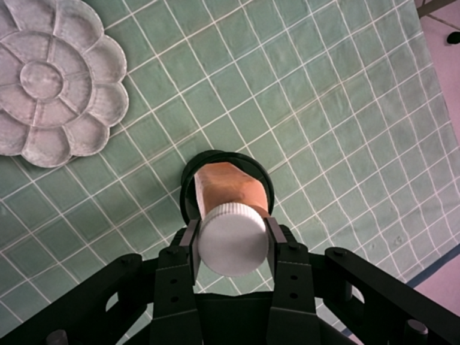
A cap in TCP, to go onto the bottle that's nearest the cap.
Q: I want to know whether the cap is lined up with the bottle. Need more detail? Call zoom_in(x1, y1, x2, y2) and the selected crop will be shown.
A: zoom_in(180, 170, 320, 310)
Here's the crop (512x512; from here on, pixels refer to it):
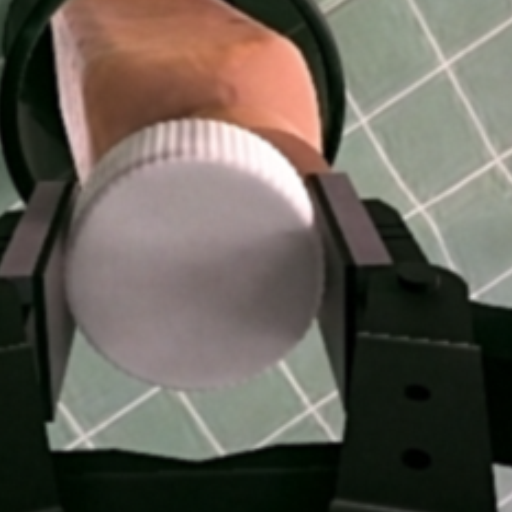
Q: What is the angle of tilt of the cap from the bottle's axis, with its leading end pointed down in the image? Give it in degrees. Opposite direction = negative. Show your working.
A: Leading end at (193, 232)
10 mm back along its center line: (193, 260)
If it were straight, that would be at (206, 257)
The difference has a component of 2.2 px down in the image
At about 5.9 px/mm, that's 2.2 / 5.9 = 0.4 mm
Its back end leans asin(0.4 / 10) = 2° that way, so its leading end points up in the image
=> -2
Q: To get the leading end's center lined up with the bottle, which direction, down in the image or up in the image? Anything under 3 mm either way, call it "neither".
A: neither
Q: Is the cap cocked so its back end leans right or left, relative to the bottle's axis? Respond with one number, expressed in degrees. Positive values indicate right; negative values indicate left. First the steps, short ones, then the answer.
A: Leading end at (193, 232)
10 mm back along its center line: (193, 260)
If it were straight, that would be at (206, 257)
The difference has a component of 12.7 px left
At about 6.17 px/mm, that's 12.7 / 6.17 = 2.1 mm
Its back end leans asin(2.1 / 10) = 12° that way, so its leading end points right
=> -12
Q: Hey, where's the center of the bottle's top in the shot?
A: (250, 220)
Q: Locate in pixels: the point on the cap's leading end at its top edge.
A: (193, 117)
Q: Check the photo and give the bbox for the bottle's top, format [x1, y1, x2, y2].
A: [156, 127, 340, 309]
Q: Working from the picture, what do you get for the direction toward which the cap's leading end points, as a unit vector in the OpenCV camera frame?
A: [0.00, -0.20, 0.98]
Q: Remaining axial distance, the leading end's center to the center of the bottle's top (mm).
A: 6.0 mm
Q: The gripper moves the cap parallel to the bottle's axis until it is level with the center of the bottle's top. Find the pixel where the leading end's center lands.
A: (185, 218)
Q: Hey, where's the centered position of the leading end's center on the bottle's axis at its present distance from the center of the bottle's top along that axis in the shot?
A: (260, 233)
